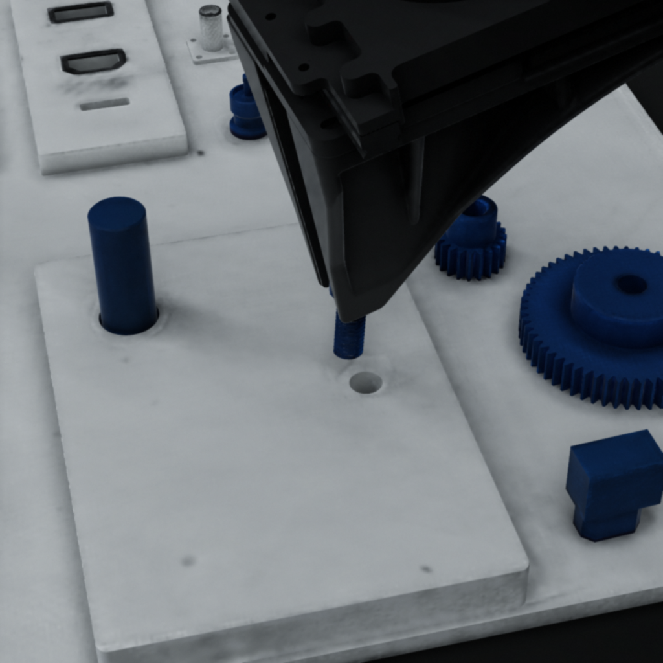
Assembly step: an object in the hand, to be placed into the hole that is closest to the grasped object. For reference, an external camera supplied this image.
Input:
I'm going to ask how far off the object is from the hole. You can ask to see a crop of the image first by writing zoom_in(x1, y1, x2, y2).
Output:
zoom_in(280, 300, 390, 410)
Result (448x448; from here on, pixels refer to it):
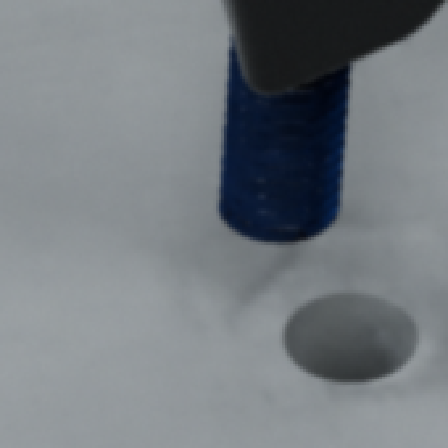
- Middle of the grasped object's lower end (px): [278, 207]
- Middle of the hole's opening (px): [350, 335]
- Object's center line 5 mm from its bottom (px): [283, 149]
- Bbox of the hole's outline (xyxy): [284, 291, 417, 380]
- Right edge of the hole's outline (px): [417, 335]
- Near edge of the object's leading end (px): [278, 246]
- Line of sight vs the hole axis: 48°
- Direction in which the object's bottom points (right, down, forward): [-0.05, 0.78, 0.62]
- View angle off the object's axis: 51°
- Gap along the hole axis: 6.8 mm
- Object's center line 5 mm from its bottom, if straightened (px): [278, 151]
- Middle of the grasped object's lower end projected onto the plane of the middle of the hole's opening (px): [279, 282]
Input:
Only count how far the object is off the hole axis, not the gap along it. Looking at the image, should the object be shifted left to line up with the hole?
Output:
No
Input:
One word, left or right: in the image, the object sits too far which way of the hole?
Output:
left
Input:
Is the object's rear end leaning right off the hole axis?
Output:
Yes
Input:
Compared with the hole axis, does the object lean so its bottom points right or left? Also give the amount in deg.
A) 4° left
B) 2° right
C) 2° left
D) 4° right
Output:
A
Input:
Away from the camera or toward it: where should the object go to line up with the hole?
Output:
Toward it
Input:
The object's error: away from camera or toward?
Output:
Away from the camera.
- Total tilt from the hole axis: 4°
